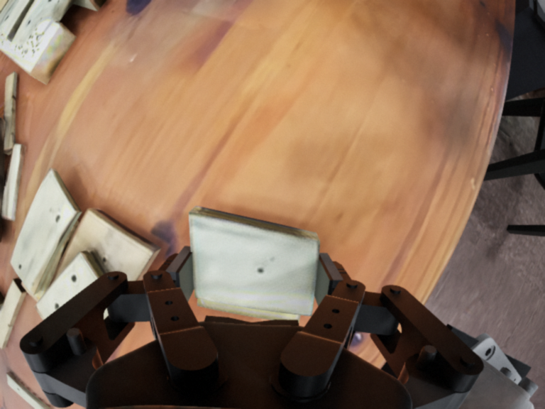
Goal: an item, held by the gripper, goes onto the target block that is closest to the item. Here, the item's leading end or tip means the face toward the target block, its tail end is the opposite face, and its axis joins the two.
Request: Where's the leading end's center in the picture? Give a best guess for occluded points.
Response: (254,259)
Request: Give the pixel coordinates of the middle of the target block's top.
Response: (252,287)
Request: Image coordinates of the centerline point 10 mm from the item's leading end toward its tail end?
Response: (254,265)
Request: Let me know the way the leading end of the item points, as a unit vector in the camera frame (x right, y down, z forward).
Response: [-0.04, -0.15, 0.99]
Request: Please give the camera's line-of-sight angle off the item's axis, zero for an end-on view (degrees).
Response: 20
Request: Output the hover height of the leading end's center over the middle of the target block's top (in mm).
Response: 7.1
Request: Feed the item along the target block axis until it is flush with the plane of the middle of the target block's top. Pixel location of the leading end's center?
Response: (255,256)
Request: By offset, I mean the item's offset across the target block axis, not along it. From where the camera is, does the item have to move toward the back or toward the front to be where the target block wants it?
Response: back
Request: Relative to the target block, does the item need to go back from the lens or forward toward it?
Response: Back from the lens, 19.8 mm.
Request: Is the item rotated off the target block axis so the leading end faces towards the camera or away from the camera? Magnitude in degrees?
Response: 7° towards
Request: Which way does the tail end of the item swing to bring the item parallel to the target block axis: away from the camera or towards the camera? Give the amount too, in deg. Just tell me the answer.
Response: 7° towards
